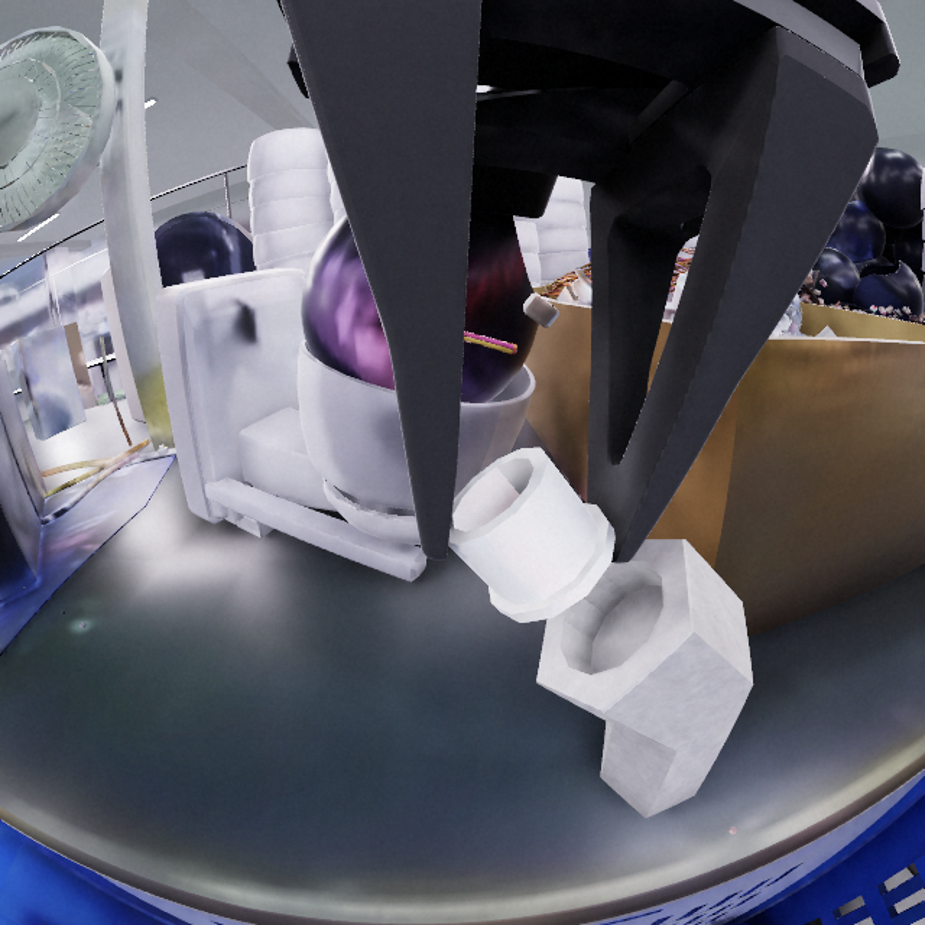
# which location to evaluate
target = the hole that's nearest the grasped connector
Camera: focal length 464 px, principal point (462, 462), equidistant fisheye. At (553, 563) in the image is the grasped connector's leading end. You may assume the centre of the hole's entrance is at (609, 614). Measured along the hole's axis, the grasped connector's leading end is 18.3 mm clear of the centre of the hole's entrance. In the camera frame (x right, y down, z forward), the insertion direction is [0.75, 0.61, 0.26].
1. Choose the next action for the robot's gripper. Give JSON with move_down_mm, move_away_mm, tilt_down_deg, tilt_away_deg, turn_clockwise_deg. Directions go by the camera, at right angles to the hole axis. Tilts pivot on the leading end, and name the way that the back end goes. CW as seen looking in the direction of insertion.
{"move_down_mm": 1.1, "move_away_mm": 1.7, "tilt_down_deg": 9, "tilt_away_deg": 4, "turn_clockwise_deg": 0}
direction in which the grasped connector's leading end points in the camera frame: [0.62, 0.72, 0.31]
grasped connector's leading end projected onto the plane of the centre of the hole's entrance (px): (617, 613)
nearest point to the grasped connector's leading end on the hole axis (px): (545, 565)
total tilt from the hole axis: 10°
